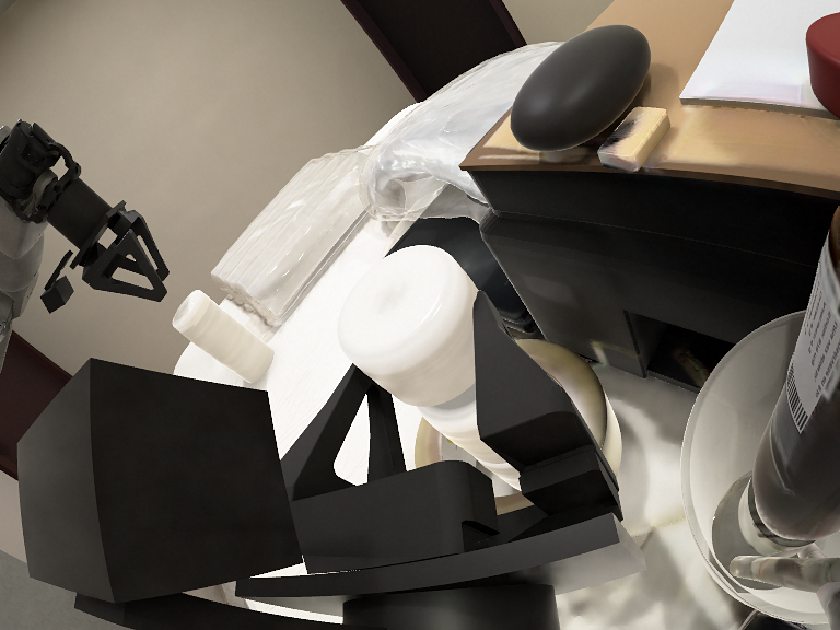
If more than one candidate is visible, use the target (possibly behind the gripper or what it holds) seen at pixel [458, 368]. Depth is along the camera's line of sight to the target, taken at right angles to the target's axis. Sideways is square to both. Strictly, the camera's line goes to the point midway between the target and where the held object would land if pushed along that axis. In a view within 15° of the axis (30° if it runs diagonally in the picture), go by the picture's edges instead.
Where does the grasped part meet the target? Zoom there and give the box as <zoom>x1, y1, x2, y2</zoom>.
<zoom>330, 290, 560, 520</zoom>
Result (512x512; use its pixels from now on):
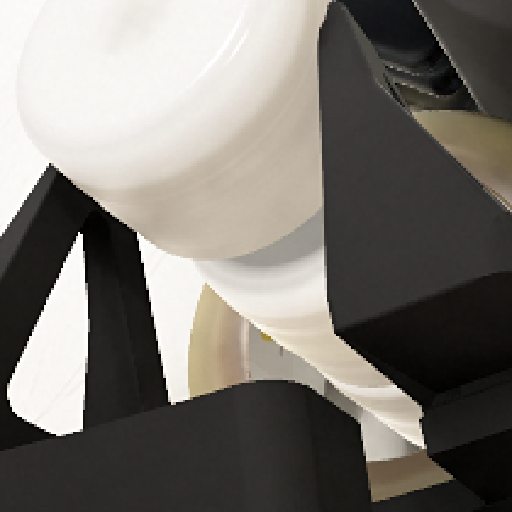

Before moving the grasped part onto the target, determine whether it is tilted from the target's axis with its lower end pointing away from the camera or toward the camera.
away

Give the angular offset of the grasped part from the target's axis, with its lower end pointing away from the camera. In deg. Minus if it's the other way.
3

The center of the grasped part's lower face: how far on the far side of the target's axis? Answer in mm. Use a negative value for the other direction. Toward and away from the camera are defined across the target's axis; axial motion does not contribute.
-0.2

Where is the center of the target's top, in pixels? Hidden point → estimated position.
[285, 174]

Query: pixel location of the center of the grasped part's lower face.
[240, 126]

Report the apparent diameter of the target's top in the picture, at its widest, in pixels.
255

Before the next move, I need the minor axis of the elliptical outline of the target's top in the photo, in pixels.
183

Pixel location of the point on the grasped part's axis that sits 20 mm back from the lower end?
[181, 65]

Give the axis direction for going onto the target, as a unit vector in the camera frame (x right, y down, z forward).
[0.54, 0.59, 0.60]

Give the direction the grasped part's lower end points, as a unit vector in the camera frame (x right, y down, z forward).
[0.53, 0.56, 0.64]

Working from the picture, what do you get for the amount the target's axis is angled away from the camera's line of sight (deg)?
44

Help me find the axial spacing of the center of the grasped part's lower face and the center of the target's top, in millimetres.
17.7

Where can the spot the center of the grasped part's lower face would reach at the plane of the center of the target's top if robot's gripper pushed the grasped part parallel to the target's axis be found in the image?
[286, 175]
